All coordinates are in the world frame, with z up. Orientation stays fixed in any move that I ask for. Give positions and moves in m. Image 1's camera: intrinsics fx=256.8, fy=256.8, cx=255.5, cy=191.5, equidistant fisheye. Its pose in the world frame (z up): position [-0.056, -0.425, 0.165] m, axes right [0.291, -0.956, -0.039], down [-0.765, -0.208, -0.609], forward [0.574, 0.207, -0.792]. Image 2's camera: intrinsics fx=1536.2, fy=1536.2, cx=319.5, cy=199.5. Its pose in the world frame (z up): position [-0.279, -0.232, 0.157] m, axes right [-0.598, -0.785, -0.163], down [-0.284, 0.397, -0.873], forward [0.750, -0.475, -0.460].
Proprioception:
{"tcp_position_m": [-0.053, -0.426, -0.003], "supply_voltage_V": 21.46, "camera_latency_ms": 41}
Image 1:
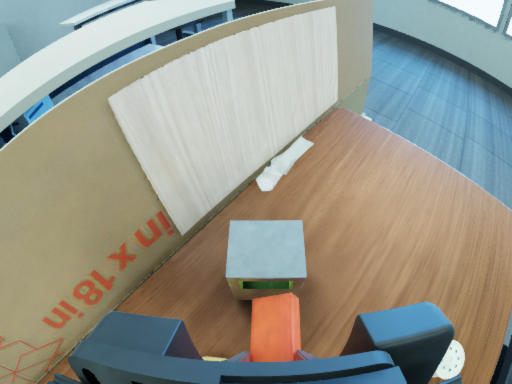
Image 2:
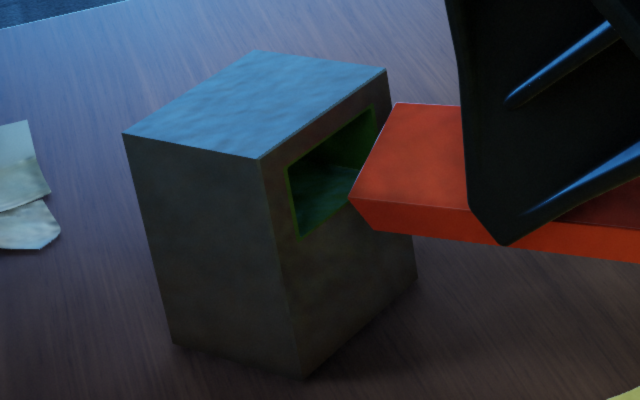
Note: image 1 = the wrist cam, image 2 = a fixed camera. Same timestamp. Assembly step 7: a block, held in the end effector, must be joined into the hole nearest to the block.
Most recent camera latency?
41 ms
